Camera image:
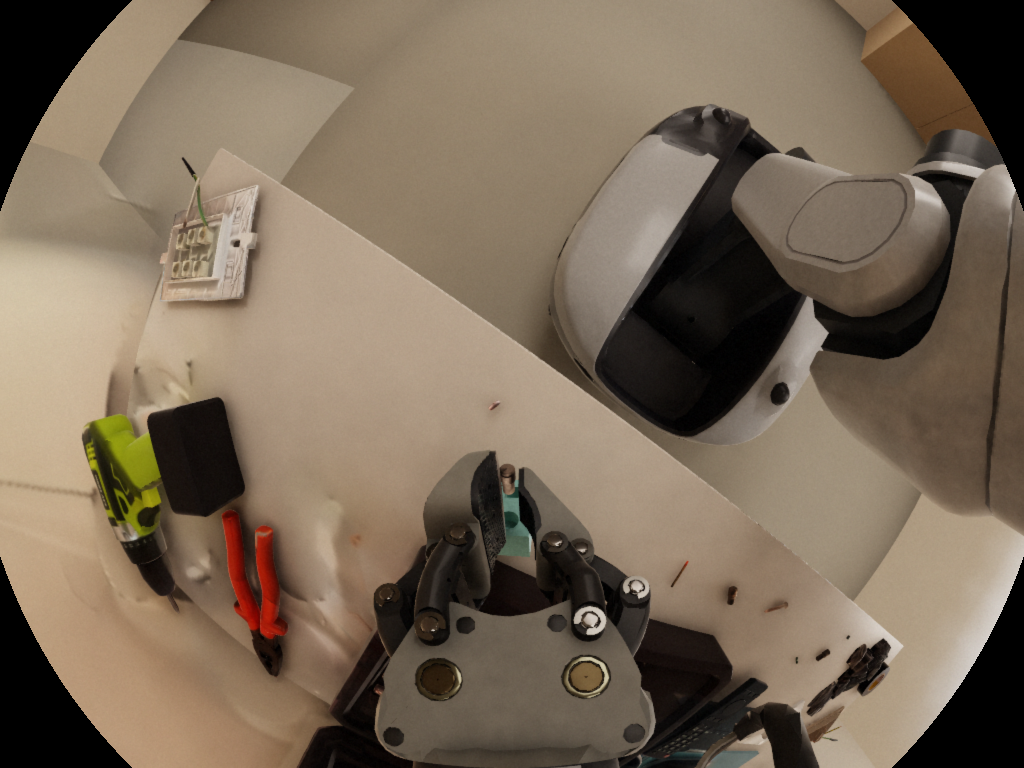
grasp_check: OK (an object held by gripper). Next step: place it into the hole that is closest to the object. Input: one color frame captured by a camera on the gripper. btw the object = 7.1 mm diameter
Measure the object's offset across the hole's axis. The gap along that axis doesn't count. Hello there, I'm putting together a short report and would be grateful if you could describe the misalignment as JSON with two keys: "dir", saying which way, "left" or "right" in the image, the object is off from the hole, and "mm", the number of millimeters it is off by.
{"dir": "right", "mm": 2.1}

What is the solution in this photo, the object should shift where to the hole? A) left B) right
A

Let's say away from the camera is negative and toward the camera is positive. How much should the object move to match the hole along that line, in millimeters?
+2.7 mm

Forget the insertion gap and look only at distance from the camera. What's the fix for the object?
Move it toward the camera.

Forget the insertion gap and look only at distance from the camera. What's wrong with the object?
Too far from the camera.
